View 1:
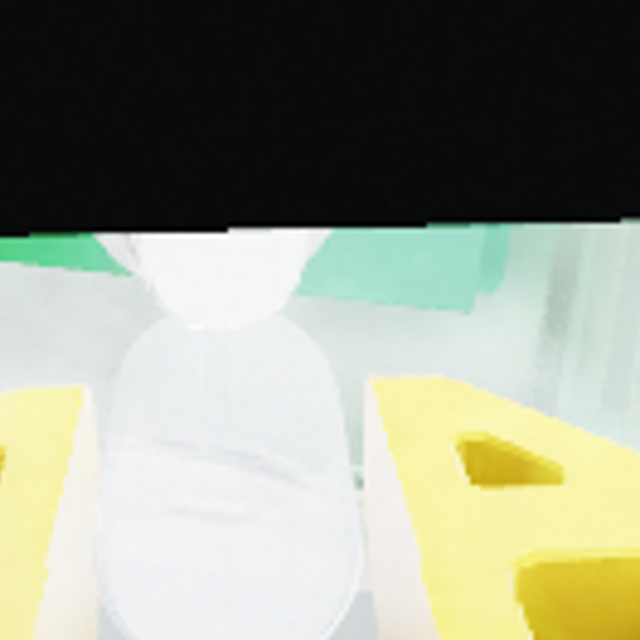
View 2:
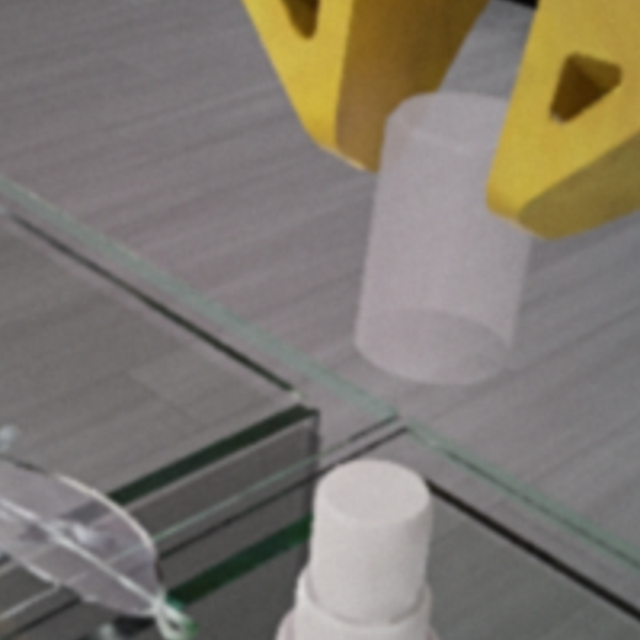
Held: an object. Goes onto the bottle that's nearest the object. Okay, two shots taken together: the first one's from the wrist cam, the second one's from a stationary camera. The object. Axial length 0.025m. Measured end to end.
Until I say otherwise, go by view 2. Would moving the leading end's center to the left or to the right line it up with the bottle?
Left
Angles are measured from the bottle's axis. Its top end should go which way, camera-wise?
Toward the camera.
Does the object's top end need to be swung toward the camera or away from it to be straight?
The top end needs to be swung toward the camera.
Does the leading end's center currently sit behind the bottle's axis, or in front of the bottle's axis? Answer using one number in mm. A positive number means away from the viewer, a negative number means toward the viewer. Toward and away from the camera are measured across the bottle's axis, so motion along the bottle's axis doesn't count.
6.8
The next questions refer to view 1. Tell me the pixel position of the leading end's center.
(224, 413)
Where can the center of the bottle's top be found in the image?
(222, 258)
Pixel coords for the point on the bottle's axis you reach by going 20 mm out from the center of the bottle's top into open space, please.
(224, 324)
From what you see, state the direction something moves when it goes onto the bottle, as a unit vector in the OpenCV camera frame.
[-0.02, -0.12, 0.99]
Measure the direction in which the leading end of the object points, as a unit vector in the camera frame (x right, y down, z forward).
[-0.02, -0.16, 0.99]
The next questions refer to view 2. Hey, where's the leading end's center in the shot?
(431, 344)
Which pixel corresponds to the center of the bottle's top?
(375, 490)
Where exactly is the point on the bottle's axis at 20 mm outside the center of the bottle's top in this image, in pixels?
(395, 330)
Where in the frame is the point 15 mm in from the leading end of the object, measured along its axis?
(454, 213)
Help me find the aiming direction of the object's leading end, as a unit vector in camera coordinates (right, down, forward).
[-0.06, 0.85, 0.52]
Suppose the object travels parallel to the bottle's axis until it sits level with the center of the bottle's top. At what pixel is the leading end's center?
(415, 459)
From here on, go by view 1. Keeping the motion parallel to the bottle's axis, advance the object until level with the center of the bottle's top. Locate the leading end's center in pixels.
(222, 356)
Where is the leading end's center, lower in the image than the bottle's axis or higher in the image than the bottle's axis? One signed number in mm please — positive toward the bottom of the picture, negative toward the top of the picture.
7.8
